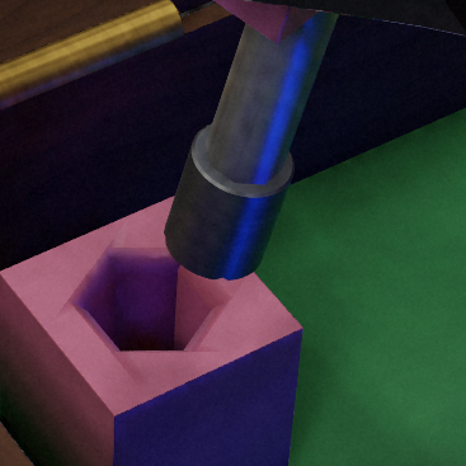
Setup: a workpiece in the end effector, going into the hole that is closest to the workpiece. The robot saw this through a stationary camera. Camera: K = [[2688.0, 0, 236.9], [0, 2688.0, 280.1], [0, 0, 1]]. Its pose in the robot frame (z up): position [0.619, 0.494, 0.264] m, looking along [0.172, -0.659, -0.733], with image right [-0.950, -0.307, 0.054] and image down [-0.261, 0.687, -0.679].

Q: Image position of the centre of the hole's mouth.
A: (150, 299)

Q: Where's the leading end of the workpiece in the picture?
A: (213, 243)

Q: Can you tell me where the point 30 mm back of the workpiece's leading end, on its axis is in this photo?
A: (281, 49)

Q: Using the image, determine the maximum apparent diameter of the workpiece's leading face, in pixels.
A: 103 px

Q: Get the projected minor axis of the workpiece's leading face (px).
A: 73 px

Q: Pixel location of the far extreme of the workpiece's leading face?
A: (215, 206)

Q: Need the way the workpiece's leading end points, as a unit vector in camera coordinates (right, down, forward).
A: [-0.24, 0.65, 0.72]

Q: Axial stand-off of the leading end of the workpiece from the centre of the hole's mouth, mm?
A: 16.5 mm

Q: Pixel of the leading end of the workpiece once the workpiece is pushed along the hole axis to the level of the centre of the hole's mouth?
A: (206, 342)

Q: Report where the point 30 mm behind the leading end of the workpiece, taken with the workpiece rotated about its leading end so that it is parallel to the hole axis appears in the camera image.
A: (227, 42)

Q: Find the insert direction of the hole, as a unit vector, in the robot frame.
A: [0.00, 0.00, -1.00]

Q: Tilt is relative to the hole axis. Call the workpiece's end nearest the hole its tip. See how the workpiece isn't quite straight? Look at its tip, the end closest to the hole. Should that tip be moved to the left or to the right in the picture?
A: Right

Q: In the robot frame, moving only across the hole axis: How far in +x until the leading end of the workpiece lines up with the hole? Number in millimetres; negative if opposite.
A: 8.2

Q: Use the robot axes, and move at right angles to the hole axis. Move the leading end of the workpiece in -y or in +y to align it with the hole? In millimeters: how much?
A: -y, 4.0 mm

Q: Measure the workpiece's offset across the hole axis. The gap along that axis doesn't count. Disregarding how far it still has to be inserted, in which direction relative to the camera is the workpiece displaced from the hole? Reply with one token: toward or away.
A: toward

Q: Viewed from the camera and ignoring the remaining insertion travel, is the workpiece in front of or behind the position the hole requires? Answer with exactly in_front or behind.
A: in_front

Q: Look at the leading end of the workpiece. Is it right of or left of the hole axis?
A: Right

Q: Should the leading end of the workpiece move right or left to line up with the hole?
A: Left

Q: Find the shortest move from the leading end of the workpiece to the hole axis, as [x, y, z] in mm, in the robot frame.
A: [8.2, -4.0, 0.0]
